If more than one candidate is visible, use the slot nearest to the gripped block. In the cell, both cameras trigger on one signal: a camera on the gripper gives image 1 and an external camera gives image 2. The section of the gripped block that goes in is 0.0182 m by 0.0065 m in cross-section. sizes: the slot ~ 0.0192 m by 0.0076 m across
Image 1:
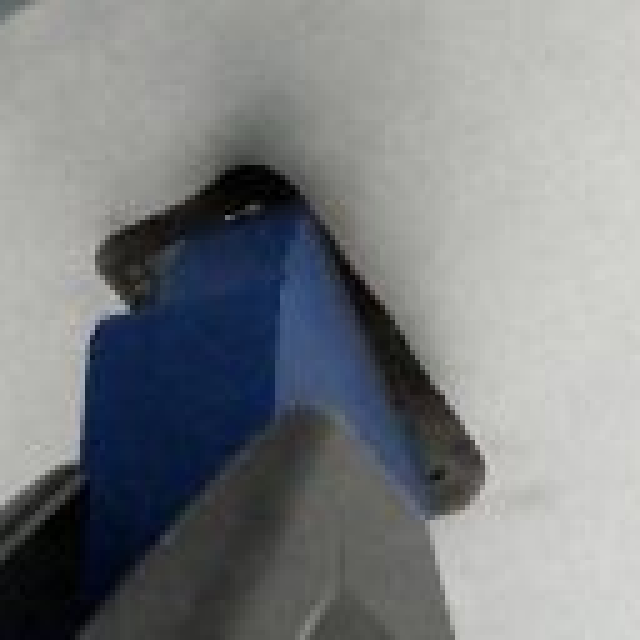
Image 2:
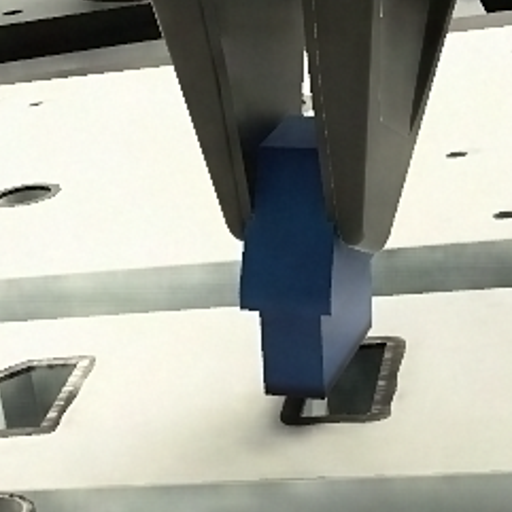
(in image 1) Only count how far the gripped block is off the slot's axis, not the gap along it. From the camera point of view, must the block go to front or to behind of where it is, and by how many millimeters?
To behind, 2.5 mm
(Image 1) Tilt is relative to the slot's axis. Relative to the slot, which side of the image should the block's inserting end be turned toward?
Left
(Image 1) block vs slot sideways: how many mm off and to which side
0.8 mm, right
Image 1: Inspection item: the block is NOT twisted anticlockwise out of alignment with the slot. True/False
True
